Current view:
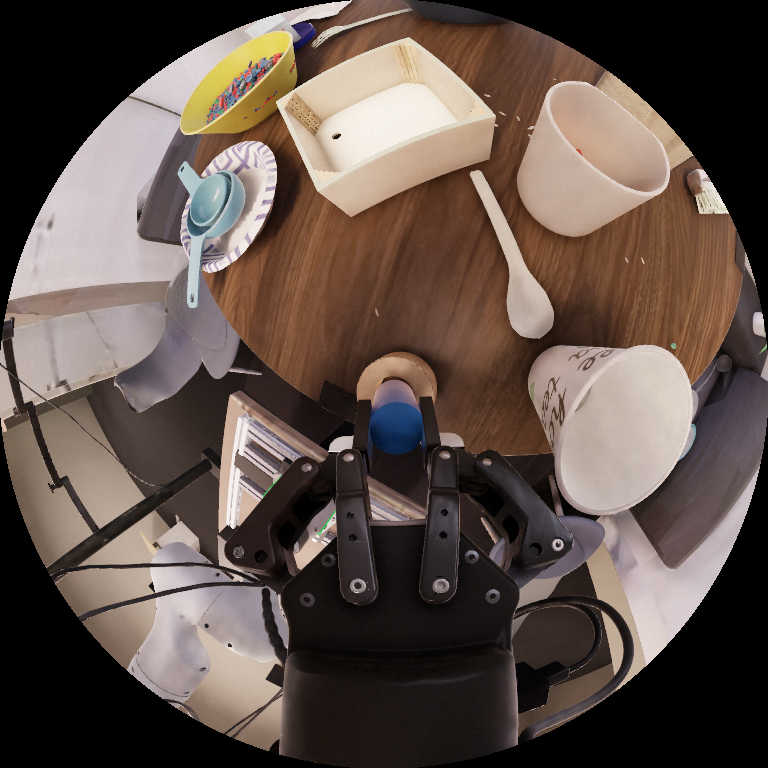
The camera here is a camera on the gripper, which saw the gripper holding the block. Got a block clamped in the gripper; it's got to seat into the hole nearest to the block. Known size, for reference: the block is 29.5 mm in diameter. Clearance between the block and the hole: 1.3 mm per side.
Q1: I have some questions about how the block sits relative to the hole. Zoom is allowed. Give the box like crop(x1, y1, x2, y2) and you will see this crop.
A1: crop(330, 320, 460, 450)
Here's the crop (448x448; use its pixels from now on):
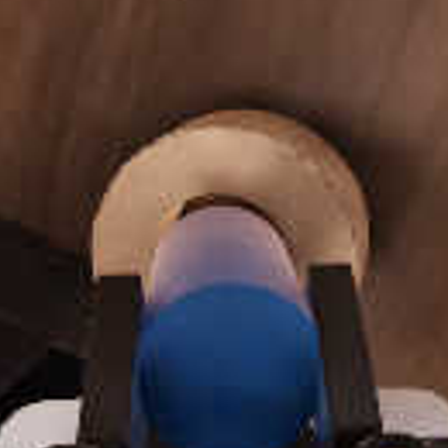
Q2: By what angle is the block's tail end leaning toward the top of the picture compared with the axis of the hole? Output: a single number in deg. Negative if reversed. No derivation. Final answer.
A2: 3
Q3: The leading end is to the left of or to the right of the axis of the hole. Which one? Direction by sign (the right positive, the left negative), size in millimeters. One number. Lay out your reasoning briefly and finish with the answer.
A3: Leading end at [221, 273], hole at [220, 264]
Gap along the axis ≈ 6.4 mm
Pushed straight in, it lands at [228, 264]
Its miss has a component of 7.5 px to the right
Scale that way ≈ 4.44 px/mm
Offset = 7.5 / 4.44 = 1.7 mm
Final answer: 1.7
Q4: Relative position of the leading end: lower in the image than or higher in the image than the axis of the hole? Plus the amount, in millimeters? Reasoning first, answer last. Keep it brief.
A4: Leading end at [221, 273], hole at [220, 264]
Gap along the axis ≈ 6.4 mm
Pushed straight in, it lands at [228, 264]
Its miss has a component of 0.6 px toward the top of the picture
Scale that way ≈ 4.32 px/mm
Offset = 0.6 / 4.32 = 0.1 mm
Final answer: Higher, 0.1 mm
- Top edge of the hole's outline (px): [221, 193]
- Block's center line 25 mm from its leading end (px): [224, 308]
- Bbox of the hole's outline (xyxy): [151, 194, 291, 332]
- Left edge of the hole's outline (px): [151, 258]
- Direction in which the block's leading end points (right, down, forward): [0.01, -0.21, 0.98]
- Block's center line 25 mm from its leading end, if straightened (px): [190, 314]
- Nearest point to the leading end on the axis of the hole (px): [213, 273]
